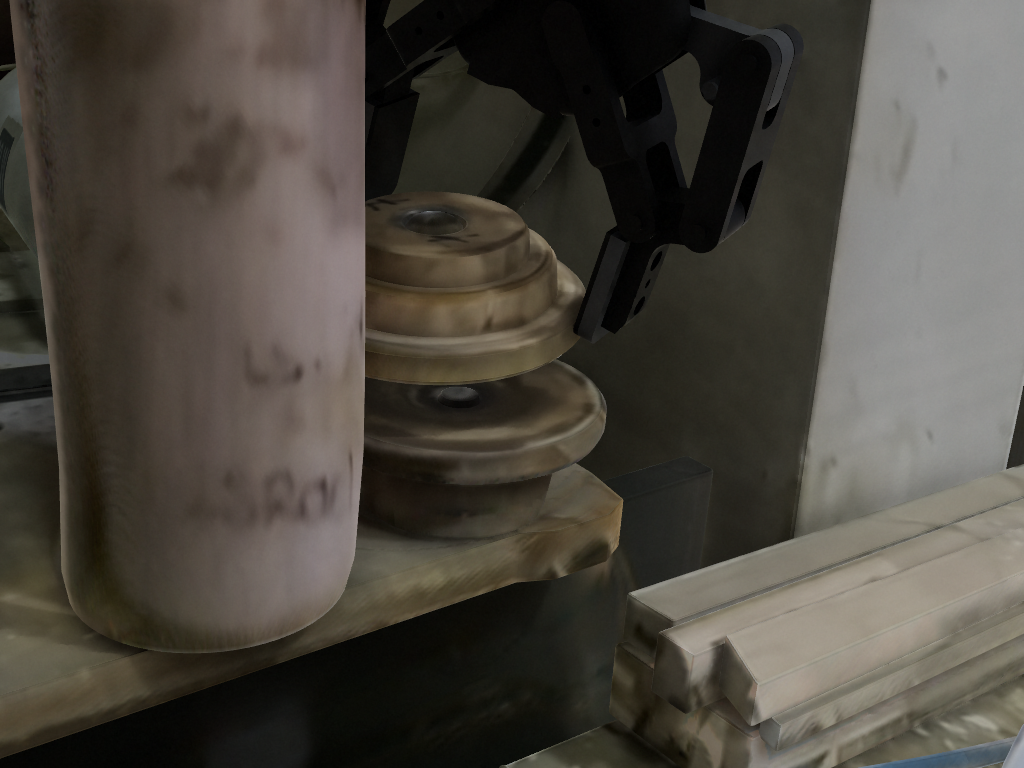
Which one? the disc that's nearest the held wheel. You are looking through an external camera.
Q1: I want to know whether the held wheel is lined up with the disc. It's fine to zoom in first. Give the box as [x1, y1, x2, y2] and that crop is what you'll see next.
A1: [170, 160, 760, 750]
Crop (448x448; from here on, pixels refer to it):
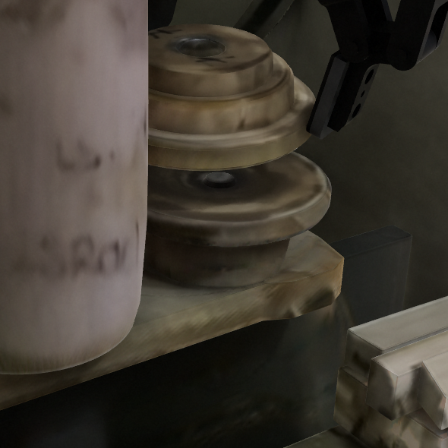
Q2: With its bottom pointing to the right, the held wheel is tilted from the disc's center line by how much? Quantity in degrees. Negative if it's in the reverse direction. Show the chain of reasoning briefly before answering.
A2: Bottom at [201, 118]
30 mm back along its center line: [202, 51]
If it were straight, that would be at [203, 49]
The difference has a component of 1.7 px to the left
At about 2.46 px/mm, that's 1.7 / 2.46 = 0.7 mm
Its upper end leans asin(0.7 / 30) = 1° that way, so its bottom points to the right
So: 1
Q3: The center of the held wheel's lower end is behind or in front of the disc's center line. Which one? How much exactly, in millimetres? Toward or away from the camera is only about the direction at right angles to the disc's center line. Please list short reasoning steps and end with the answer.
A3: Bottom at [201, 118], disc at [220, 175]
Gap along the axis ≈ 22.3 mm
Pushed straight on, it lands at [198, 167]
Its miss has a component of 6.1 px away from the viewer
Scale that way ≈ 0.88 px/mm
Offset = 6.1 / 0.88 = 6.9 mm
So: Behind, 6.9 mm
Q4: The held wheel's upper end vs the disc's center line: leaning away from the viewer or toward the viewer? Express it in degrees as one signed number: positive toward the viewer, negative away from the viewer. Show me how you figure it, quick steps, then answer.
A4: If it were straight, the held wheel would be seen about 71° from end-on
It's seen about 65° from end-on
Its upper end leans 71 - 65 = 6° toward the viewer, so its bottom points away from the viewer
So: 6
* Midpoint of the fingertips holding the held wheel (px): [231, 86]
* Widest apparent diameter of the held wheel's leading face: 227 px
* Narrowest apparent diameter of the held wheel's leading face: 97 px
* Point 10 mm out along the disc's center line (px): [221, 153]
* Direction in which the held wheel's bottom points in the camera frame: [-0.04, 0.88, 0.47]
